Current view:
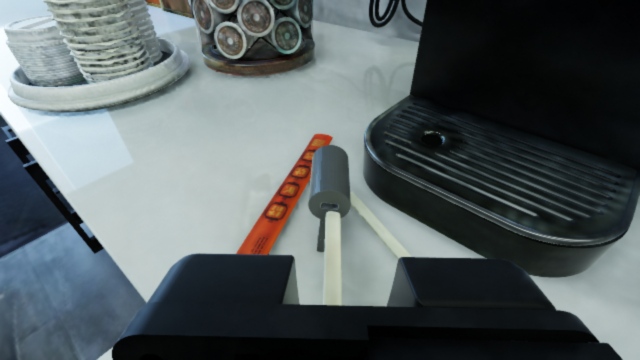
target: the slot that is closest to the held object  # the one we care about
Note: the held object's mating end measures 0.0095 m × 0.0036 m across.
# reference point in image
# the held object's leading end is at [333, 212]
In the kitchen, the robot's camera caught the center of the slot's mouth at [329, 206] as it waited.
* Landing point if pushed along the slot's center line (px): [333, 208]
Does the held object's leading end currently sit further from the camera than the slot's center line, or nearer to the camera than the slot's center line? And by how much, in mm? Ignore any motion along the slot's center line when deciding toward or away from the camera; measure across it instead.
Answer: Further, 2.2 mm
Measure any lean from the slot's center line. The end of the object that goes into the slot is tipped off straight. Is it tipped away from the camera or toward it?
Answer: toward
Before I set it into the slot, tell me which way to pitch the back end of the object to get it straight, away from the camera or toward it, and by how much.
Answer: Toward the camera by 6°
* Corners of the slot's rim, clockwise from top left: [321, 202], [338, 204], [337, 210], [320, 208]
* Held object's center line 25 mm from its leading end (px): [332, 246]
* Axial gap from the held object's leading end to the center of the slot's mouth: 3.3 mm
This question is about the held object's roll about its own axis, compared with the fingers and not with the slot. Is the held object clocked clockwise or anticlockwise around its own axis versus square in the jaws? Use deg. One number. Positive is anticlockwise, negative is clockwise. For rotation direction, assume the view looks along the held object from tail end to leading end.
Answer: -8
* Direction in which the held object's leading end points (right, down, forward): [0.03, -0.72, 0.69]
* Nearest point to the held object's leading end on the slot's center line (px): [329, 210]
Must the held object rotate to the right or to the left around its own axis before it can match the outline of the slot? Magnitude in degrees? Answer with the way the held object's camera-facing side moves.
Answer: 0°
